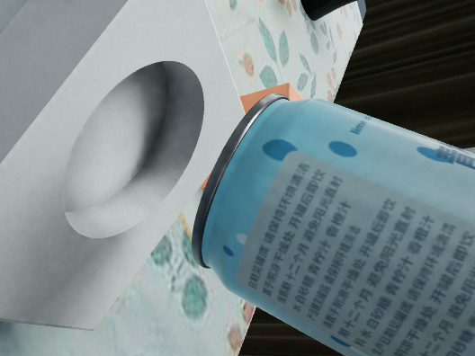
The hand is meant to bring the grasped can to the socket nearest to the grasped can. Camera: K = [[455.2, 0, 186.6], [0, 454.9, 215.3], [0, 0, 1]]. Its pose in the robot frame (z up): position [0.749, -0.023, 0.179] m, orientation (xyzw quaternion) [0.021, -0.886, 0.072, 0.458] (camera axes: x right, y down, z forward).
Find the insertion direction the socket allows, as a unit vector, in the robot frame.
[0.17, -0.60, -0.78]

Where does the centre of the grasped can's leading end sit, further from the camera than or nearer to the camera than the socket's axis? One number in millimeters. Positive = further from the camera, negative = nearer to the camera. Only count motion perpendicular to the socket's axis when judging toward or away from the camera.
-2.7

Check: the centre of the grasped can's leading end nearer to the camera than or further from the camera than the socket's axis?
Nearer

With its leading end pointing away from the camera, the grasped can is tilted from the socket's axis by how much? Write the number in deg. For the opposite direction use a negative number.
-3

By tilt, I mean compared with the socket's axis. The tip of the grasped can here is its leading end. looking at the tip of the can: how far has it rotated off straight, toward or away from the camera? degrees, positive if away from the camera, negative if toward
-3°

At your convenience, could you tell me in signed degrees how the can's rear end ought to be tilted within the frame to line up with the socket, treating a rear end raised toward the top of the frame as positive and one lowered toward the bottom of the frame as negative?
-7°

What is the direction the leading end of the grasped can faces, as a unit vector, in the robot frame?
[0.24, -0.50, -0.83]

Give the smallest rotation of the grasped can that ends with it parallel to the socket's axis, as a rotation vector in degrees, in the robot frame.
[-6, 3, -4]
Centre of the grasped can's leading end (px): (241, 182)
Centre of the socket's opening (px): (141, 156)
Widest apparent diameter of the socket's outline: 199 px
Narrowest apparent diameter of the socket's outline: 109 px
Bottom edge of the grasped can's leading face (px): (200, 264)
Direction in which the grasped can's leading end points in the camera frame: [-0.83, -0.43, 0.35]
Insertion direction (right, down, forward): [-0.75, -0.53, 0.40]
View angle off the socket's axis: 58°
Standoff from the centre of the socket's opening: 33.7 mm
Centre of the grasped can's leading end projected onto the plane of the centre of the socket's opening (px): (153, 128)
